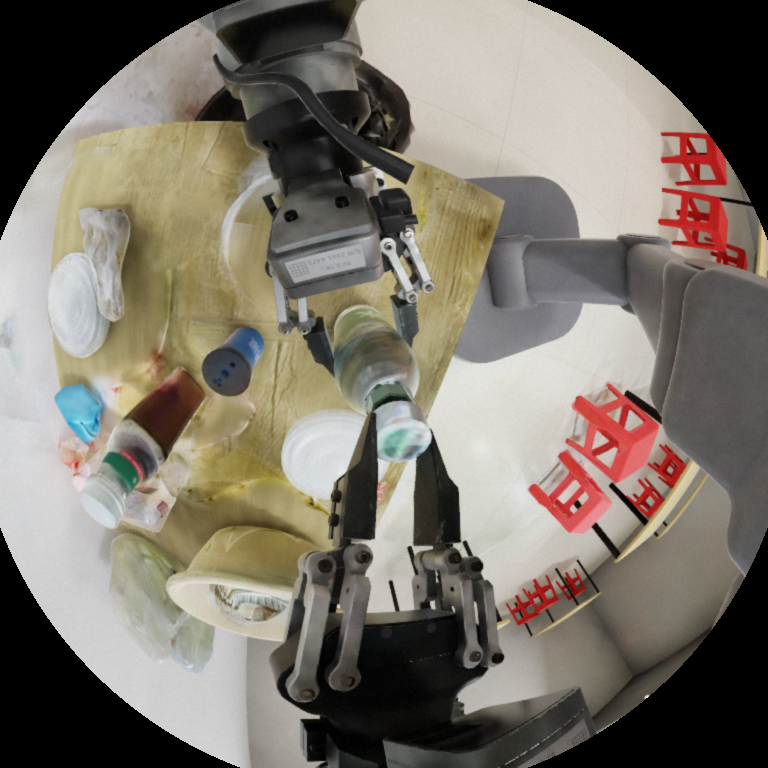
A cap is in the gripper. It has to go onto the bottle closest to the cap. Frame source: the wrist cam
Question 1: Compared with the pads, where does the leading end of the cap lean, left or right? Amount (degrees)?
0°
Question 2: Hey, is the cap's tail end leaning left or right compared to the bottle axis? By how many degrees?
Left, 7°
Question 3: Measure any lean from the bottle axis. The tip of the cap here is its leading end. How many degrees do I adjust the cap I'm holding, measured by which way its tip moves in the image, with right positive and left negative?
-7°
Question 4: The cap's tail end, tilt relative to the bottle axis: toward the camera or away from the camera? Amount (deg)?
Away, 9°
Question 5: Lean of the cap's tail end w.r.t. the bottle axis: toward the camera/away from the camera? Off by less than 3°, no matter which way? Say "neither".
Away
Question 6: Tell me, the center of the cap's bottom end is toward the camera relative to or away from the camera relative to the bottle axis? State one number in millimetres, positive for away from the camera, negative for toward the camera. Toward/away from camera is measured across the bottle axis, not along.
3.1
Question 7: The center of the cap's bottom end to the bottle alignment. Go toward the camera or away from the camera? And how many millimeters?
Toward, 3.1 mm
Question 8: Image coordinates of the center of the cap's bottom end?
(396, 423)
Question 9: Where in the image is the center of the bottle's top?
(393, 414)
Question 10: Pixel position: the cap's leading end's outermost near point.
(387, 401)
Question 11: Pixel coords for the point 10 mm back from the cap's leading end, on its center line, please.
(399, 437)
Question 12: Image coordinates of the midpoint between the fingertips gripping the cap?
(398, 421)
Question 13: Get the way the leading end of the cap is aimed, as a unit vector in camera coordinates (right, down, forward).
[-0.11, -0.59, 0.80]
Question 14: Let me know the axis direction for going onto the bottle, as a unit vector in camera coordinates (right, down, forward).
[-0.18, -0.43, 0.88]
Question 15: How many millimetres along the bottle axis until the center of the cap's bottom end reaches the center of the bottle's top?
3.9 mm
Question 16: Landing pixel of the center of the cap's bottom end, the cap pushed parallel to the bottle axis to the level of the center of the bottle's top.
(395, 418)
